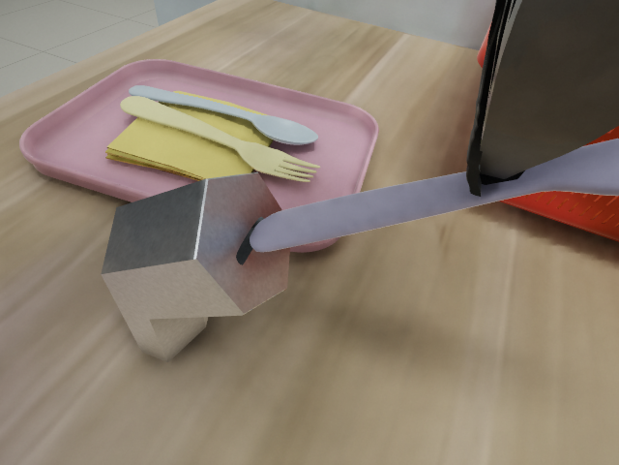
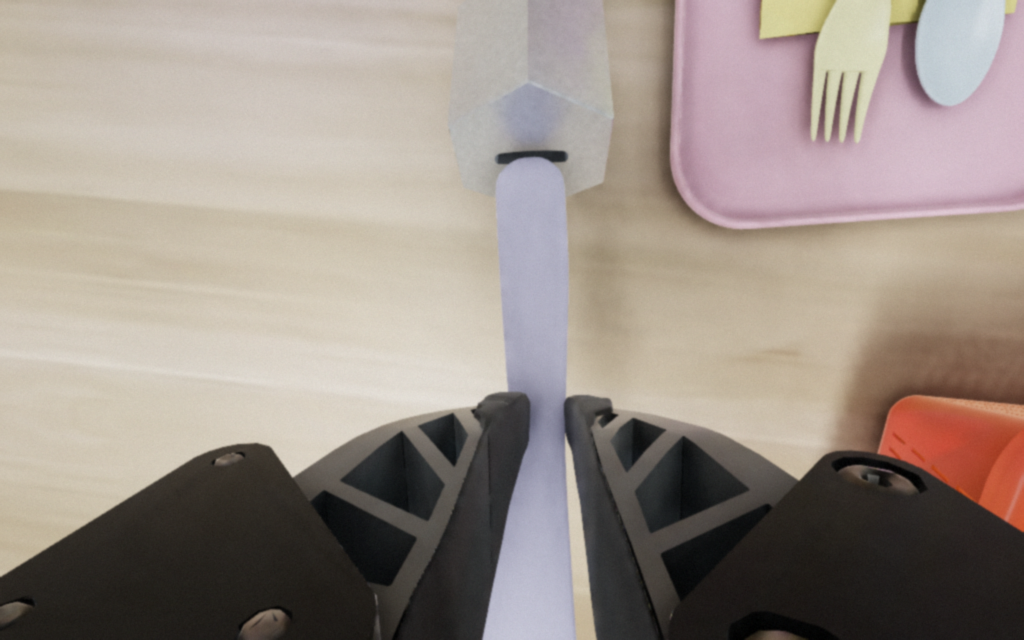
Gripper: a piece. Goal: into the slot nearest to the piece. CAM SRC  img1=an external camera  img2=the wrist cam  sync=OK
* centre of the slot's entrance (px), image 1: [251, 238]
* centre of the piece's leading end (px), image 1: [253, 232]
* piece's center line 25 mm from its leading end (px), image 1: [314, 221]
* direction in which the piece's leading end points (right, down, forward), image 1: [-0.83, 0.15, 0.54]
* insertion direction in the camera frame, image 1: [-0.83, 0.15, 0.54]
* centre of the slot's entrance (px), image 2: [531, 157]
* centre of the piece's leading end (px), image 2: [530, 158]
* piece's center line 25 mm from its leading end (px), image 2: [530, 230]
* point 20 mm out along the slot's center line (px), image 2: [531, 211]
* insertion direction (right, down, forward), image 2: [0.01, -0.92, 0.39]
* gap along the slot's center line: 2.9 mm
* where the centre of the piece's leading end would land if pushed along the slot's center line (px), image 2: [530, 151]
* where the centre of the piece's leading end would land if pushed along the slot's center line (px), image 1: [247, 234]
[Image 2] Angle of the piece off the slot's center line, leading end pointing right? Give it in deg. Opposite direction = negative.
0
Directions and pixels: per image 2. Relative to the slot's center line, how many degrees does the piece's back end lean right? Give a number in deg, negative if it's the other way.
0
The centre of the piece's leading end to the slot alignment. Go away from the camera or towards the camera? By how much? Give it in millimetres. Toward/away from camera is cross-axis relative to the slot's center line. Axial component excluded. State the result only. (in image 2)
2.5 mm away
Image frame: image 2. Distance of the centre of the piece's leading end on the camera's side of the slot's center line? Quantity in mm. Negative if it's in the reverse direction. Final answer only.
2.5
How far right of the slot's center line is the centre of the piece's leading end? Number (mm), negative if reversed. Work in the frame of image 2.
-0.2
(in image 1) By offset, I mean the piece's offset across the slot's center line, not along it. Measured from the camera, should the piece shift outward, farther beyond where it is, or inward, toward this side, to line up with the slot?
Outward
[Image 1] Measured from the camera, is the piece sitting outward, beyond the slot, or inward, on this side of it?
Inward
